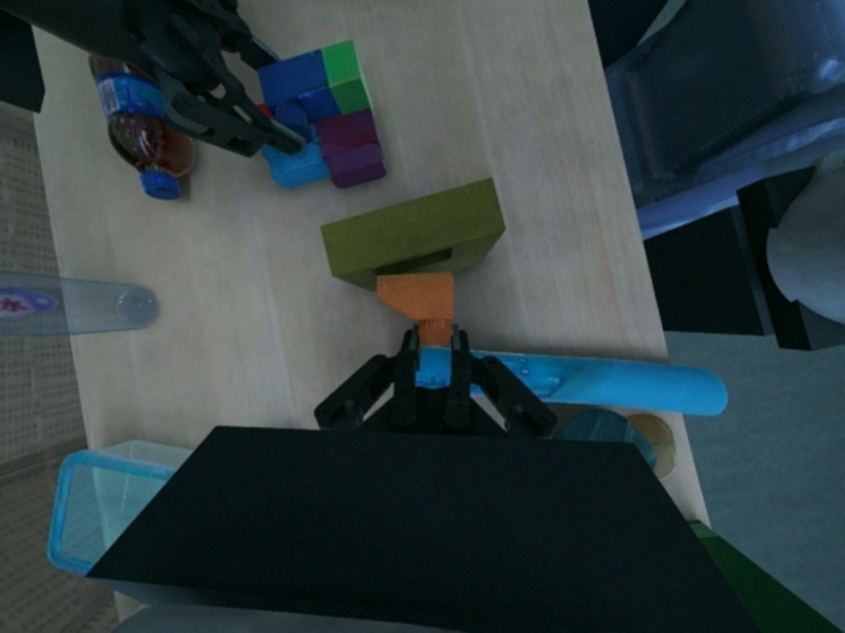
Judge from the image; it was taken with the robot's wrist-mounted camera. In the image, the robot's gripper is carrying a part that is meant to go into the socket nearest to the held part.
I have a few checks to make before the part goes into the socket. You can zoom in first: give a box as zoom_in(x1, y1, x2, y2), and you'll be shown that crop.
zoom_in(340, 190, 500, 350)
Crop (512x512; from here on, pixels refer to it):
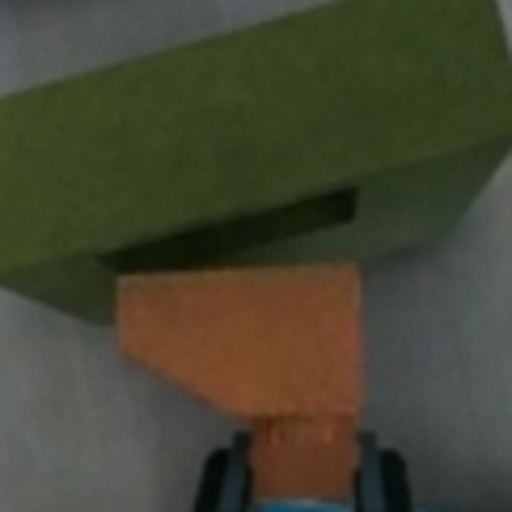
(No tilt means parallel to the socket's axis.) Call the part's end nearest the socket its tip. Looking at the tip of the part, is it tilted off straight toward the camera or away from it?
Away
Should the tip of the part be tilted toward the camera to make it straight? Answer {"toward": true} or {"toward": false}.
{"toward": true}
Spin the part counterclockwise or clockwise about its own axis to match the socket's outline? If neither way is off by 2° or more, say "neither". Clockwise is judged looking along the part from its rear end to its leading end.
neither
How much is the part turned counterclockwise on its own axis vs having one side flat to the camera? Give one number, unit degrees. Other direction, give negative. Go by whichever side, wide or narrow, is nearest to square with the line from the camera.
6
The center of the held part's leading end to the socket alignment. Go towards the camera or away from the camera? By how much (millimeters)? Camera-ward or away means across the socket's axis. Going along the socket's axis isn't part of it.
Hard to tell from this view: somewhere between 25.0 mm towards and 6.0 mm towards. I'd look again from closer, or from another side.
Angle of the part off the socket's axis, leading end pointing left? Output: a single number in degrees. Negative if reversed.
-12
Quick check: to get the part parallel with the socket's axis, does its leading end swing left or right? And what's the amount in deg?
Left, 12°
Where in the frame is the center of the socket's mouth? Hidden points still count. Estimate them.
(232, 237)
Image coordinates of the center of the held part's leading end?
(241, 286)
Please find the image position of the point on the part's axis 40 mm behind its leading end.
(246, 433)
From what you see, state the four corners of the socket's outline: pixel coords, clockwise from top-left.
(91, 256), (359, 184), (353, 221), (127, 281)
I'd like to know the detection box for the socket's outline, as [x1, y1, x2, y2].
[91, 184, 359, 281]
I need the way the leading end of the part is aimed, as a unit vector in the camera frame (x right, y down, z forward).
[-0.03, -0.99, 0.15]
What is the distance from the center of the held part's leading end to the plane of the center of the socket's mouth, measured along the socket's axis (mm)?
10.8 mm
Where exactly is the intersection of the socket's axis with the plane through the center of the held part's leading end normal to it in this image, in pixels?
(242, 278)
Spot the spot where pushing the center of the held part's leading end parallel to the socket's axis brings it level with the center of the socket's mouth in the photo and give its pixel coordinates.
(232, 247)
